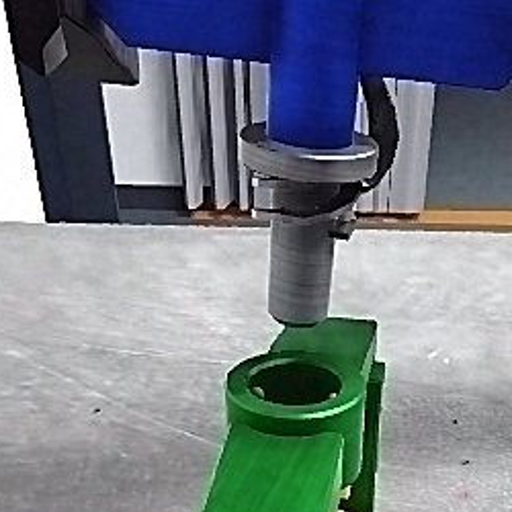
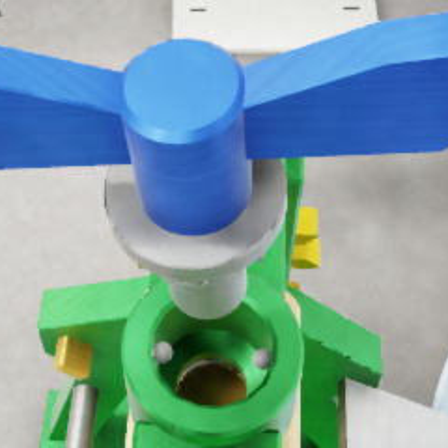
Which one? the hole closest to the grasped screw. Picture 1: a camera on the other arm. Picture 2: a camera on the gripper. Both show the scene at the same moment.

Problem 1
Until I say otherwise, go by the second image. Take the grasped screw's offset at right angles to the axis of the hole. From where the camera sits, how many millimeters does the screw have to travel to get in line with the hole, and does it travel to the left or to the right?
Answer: 0.8 mm, to the right
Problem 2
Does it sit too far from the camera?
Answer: Yes.
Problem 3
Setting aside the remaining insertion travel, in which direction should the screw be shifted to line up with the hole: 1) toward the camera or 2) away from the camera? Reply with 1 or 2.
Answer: 1
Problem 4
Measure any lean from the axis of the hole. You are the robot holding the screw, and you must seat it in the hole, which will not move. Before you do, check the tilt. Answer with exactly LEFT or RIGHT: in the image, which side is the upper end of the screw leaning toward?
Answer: LEFT
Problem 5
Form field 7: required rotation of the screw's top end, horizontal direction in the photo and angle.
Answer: Right, 4°
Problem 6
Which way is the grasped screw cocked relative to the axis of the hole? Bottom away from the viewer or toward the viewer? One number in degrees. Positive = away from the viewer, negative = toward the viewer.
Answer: 2
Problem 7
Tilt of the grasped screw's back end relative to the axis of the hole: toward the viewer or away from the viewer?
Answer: Toward
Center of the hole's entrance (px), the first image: (295, 381)
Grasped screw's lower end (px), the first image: (297, 319)
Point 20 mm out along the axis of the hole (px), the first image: (295, 281)
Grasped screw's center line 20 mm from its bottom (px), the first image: (305, 205)
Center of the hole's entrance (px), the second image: (212, 345)
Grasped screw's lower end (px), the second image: (208, 287)
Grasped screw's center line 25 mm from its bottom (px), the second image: (197, 206)
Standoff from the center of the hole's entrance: 14.3 mm
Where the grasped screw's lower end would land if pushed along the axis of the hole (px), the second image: (207, 327)
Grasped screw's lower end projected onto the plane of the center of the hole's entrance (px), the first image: (297, 388)
